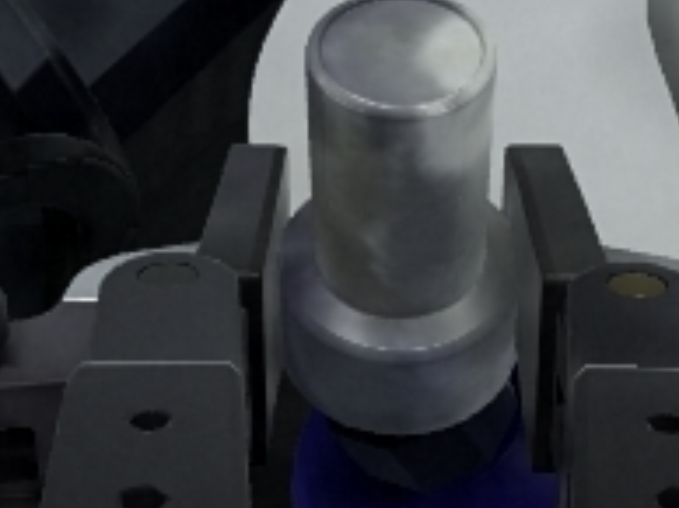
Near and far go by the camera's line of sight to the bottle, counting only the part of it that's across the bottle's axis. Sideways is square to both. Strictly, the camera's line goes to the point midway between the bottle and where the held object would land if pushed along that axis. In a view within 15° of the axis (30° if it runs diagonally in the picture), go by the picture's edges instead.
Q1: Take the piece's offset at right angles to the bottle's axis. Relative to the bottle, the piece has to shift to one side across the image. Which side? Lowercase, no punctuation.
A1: left
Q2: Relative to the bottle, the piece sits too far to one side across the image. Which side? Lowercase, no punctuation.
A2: right
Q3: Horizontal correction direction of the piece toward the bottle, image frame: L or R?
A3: L
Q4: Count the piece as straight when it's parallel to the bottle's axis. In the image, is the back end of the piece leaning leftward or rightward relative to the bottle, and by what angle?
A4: Rightward, 20°
